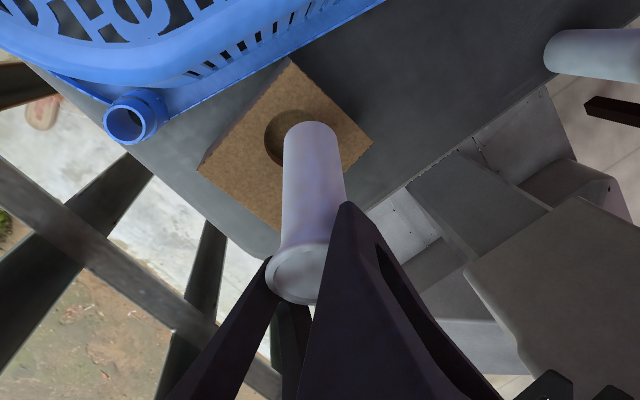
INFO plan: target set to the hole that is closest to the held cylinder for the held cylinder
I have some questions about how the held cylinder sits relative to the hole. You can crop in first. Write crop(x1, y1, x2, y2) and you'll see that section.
crop(130, 40, 450, 360)
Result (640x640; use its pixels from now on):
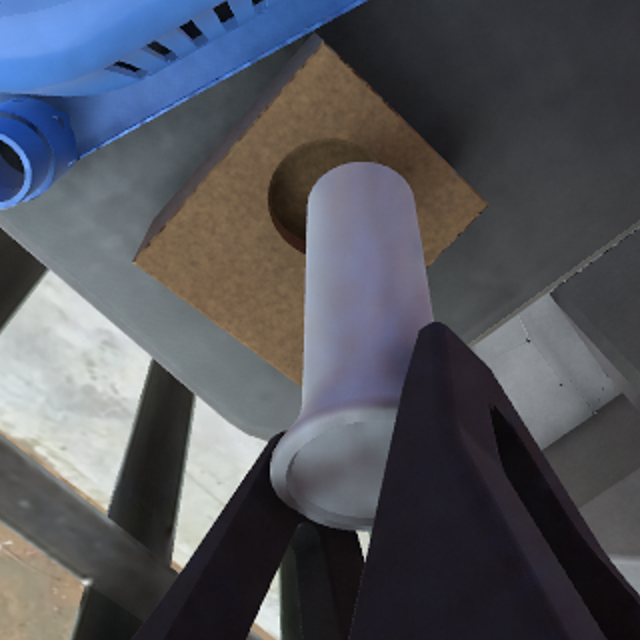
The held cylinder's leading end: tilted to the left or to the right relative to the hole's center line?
Right
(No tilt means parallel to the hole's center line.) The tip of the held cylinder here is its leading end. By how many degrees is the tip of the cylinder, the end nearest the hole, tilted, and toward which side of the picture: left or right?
10° to the right
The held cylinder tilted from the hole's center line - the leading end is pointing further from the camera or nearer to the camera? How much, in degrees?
Nearer, 18°
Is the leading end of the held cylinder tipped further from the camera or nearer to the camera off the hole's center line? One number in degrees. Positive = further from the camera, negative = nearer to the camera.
-18
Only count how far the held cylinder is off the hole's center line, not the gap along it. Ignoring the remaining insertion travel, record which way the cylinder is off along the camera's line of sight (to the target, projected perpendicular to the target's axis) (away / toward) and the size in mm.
Toward, 1.3 mm
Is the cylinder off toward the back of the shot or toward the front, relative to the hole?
Toward the front
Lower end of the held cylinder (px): (361, 206)
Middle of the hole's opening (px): (329, 200)
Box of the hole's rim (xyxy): [268, 138, 390, 258]
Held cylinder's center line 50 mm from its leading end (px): (373, 391)
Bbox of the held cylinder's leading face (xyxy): [307, 160, 413, 247]
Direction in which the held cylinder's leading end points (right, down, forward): [-0.06, -0.70, 0.71]
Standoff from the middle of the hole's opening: 17.2 mm
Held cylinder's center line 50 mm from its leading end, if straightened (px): (401, 297)
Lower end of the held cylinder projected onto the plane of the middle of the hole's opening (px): (352, 186)
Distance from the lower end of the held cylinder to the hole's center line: 6.1 mm
